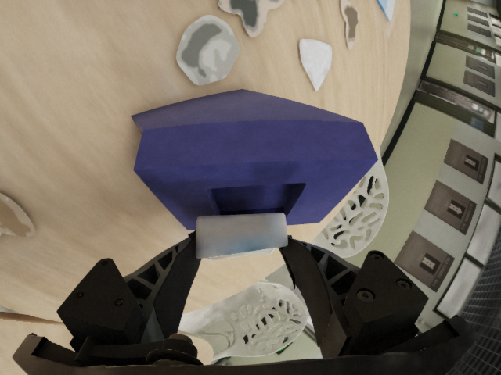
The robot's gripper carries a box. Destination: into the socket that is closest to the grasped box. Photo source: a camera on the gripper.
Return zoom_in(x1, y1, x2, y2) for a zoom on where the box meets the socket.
zoom_in(170, 130, 360, 320)
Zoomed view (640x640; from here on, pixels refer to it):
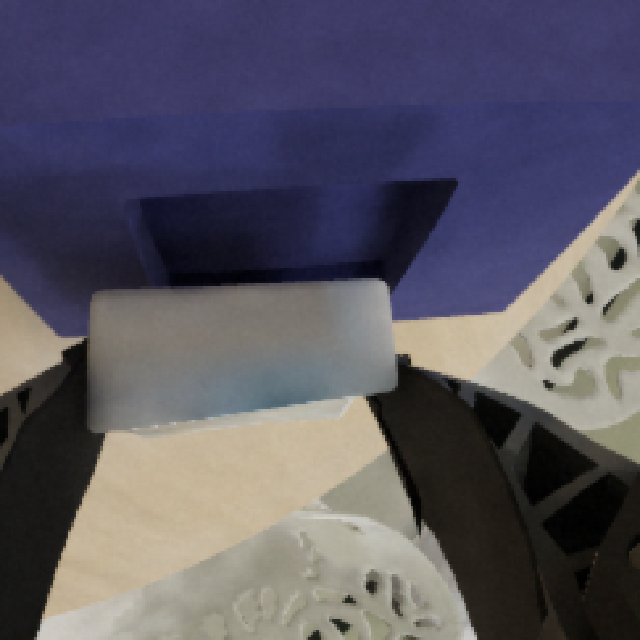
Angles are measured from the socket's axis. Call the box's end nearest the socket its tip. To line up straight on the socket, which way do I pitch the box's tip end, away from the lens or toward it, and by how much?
Away from the lens, 4°
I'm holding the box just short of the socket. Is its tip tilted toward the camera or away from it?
Toward the camera.
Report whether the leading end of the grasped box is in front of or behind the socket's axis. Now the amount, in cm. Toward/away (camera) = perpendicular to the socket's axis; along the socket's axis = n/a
1.33 cm behind
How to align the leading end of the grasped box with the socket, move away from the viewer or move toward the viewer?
Toward
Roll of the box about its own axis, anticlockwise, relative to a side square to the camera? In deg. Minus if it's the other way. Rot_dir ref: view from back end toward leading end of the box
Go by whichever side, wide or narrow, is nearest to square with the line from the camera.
1
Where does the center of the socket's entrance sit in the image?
(283, 262)
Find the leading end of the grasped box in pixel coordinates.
(240, 321)
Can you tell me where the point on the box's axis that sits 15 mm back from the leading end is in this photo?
(243, 393)
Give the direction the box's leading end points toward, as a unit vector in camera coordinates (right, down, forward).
[-0.04, -0.92, 0.38]
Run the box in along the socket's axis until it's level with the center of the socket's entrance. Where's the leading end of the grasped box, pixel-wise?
(239, 287)
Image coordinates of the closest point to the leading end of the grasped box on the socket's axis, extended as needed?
(286, 299)
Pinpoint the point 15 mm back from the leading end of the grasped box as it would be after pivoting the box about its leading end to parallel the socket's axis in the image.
(244, 392)
